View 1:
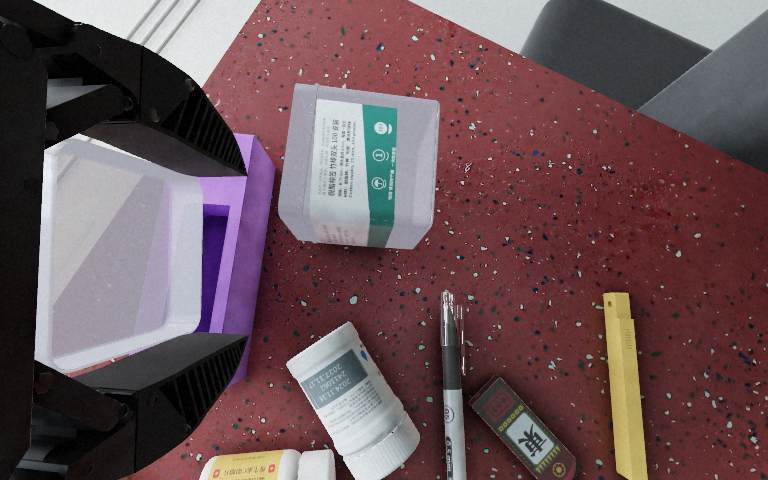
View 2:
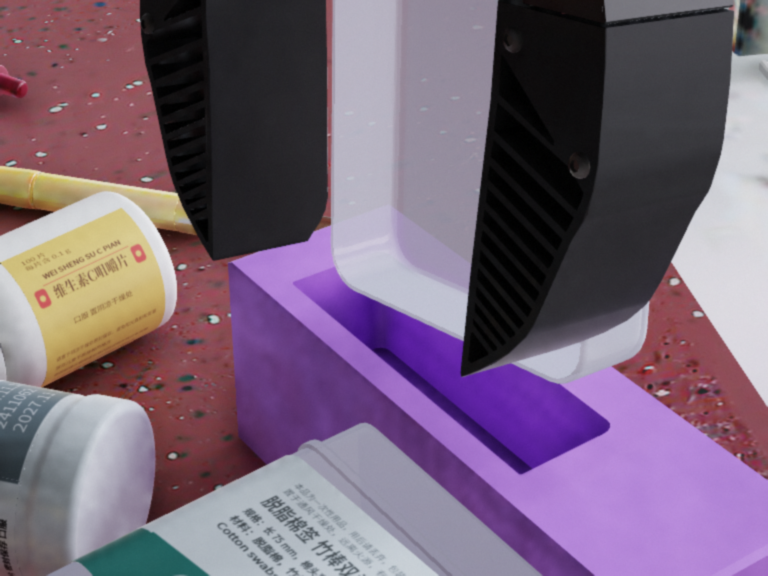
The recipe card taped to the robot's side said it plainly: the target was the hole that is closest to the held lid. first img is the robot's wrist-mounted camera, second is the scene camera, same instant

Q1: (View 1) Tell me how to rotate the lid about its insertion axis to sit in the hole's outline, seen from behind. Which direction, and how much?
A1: Clockwise, 4.3 degrees
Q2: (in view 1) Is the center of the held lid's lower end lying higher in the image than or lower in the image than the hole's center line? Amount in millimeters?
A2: higher, 9 mm
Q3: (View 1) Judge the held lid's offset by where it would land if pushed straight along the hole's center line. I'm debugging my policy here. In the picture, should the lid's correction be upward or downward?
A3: Downward
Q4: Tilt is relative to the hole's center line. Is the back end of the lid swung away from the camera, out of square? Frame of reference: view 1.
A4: Yes
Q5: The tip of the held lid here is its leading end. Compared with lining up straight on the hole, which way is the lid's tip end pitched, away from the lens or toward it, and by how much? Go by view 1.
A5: Toward the lens, 6.4°
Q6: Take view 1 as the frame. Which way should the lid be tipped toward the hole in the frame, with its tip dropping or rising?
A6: dropping
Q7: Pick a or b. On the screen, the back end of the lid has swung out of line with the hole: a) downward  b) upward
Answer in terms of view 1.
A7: a
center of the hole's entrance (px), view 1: x=194, y=277
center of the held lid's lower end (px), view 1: x=185, y=254
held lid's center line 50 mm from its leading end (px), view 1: x=93, y=254
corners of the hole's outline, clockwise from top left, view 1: x=184, y=201, x=230, y=205, x=204, y=359, x=155, y=355
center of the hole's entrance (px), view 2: x=444, y=351
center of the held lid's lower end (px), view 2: x=479, y=323
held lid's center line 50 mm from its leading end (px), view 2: x=490, y=64
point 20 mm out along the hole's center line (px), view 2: x=446, y=265
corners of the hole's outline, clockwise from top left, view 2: x=291, y=282, x=381, y=248, x=617, y=428, x=519, y=474
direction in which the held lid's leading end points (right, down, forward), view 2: [-0.02, 0.93, 0.36]
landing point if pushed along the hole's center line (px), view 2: x=477, y=374
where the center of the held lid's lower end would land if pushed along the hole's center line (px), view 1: x=196, y=257
